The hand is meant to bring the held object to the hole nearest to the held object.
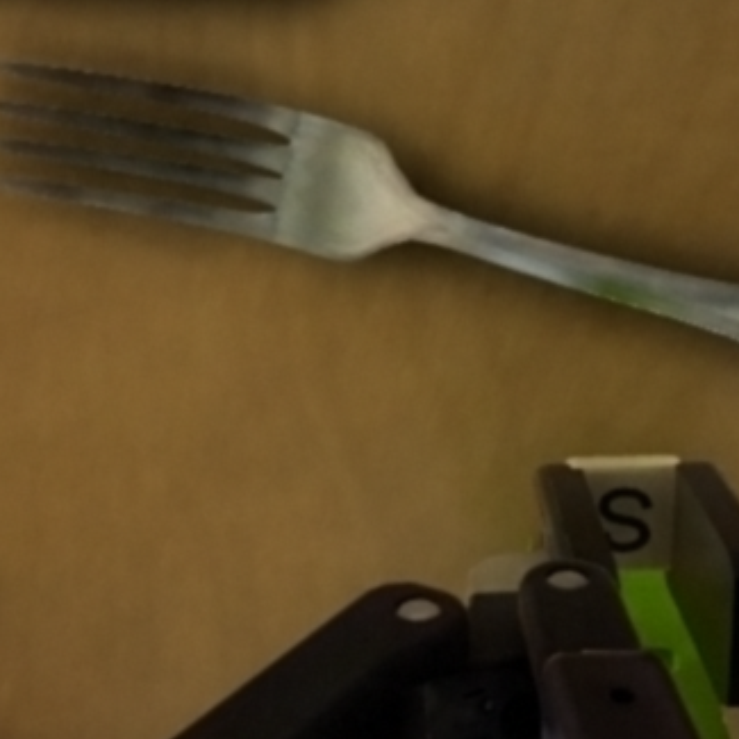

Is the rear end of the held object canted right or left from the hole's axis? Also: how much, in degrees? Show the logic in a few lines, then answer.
Leading end at [619, 566]
10 mm back along its center line: [622, 511]
If it were straight, that would be at [627, 511]
The difference has a component of 5.1 px left
At about 6.32 px/mm, that's 5.1 / 6.32 = 0.8 mm
Its rear end leans asin(0.8 / 10) = 5° that way, so its leading end points right
Answer: left, 5°
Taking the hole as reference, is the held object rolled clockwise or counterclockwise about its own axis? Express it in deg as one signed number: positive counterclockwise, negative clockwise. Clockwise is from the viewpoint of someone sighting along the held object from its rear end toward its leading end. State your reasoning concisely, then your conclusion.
Across its leading end, its midline runs from [562, 567] to [676, 565]
Matched to the hole, that would run from [562, 564] to [677, 568]
So it's rolled about 6° counterclockwise
Answer: 6
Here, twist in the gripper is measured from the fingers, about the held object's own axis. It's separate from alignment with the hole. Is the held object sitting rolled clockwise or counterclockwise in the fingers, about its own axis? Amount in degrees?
counterclockwise, 1°
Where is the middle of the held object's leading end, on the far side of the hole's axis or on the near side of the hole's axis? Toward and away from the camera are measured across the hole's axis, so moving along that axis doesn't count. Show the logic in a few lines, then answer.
Leading end at [619, 566], hole at [619, 654]
Gap along the axis ≈ 20.3 mm
Pushed straight in, it lands at [604, 672]
Its miss has a component of 20.3 px to the near side
Scale that way ≈ 3.22 px/mm
Offset = 20.3 / 3.22 = 6.3 mm
Answer: near side
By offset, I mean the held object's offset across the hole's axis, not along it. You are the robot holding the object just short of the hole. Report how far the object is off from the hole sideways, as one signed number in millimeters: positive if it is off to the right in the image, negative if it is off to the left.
-2.0 mm
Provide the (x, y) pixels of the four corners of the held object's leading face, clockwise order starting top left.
[560, 560], [672, 558], [679, 572], [564, 574]
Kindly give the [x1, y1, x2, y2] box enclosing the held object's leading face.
[560, 558, 679, 574]
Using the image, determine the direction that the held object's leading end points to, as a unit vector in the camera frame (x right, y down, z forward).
[0.01, 0.95, 0.31]
